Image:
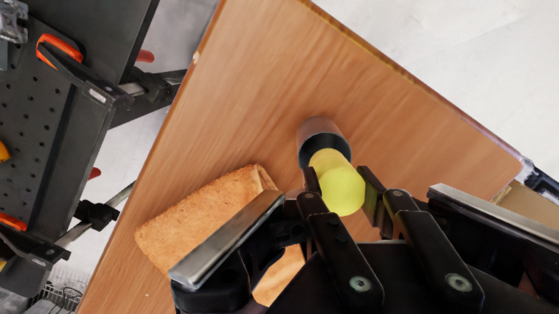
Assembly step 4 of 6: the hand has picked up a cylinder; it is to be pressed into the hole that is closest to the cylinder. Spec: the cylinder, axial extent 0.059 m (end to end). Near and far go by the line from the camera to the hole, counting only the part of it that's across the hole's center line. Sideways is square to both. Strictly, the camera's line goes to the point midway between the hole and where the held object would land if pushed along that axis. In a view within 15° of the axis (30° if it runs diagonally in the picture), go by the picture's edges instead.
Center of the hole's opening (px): x=324, y=157
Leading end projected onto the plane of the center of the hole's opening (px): x=326, y=163
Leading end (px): x=327, y=166
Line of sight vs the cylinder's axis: 17°
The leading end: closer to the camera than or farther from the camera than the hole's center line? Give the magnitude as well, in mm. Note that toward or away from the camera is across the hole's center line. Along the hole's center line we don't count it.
5.9 mm farther
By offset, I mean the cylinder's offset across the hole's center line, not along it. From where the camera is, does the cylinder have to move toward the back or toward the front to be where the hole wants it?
front
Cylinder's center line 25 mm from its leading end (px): x=332, y=175
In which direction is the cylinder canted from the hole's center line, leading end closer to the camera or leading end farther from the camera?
Farther
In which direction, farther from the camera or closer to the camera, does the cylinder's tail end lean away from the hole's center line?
Closer
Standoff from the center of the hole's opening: 4.8 mm
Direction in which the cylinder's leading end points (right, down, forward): [0.05, -0.23, 0.97]
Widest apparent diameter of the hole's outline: 52 px
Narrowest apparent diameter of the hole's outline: 47 px
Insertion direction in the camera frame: [0.04, -0.36, 0.93]
